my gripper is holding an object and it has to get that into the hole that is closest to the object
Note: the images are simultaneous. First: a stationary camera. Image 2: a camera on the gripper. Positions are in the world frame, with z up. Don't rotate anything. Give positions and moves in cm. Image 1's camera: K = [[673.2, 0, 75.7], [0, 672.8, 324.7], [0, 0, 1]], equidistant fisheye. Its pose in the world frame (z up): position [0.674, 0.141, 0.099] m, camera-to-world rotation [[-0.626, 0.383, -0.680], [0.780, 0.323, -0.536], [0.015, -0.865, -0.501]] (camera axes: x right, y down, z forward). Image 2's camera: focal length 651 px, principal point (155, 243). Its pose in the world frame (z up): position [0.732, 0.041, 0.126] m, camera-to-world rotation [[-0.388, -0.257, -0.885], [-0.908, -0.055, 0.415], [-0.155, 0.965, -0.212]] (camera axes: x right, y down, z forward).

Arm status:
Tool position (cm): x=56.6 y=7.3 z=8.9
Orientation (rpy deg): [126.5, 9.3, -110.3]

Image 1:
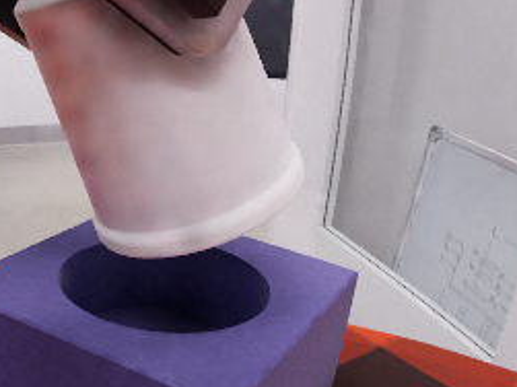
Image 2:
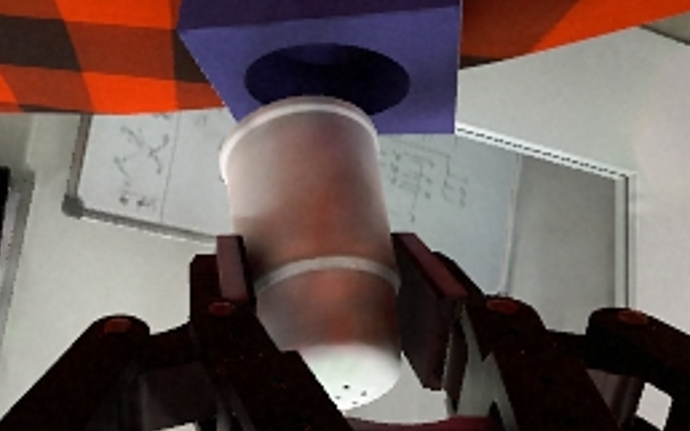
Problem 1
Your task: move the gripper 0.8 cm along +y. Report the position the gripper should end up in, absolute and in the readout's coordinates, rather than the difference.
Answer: x=56.6 y=8.1 z=8.9
